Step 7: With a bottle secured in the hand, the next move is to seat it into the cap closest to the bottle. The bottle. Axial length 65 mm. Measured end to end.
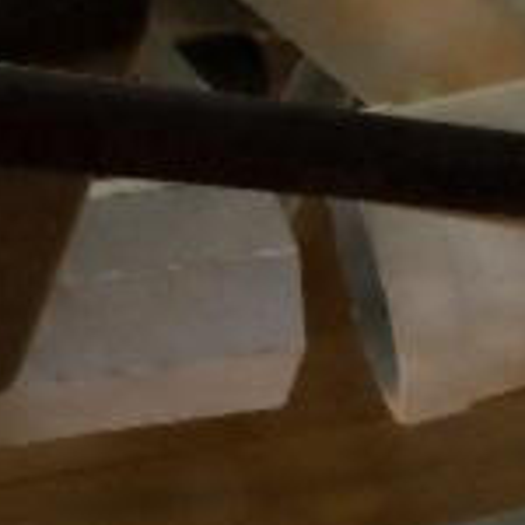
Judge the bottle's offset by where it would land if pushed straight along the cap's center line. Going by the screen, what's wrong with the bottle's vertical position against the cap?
It's high
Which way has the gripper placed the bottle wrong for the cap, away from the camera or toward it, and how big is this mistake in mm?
Toward the camera, 12 mm.
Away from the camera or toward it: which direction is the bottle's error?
Toward the camera.
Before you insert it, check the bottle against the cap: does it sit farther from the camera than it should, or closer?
Closer
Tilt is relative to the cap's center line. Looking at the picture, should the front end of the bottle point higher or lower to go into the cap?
higher
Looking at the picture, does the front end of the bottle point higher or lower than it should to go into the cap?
lower
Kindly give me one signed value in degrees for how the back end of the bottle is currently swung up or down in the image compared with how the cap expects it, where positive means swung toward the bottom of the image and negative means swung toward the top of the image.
-6°
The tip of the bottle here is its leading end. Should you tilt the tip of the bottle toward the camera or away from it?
toward
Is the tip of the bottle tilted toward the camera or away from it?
away
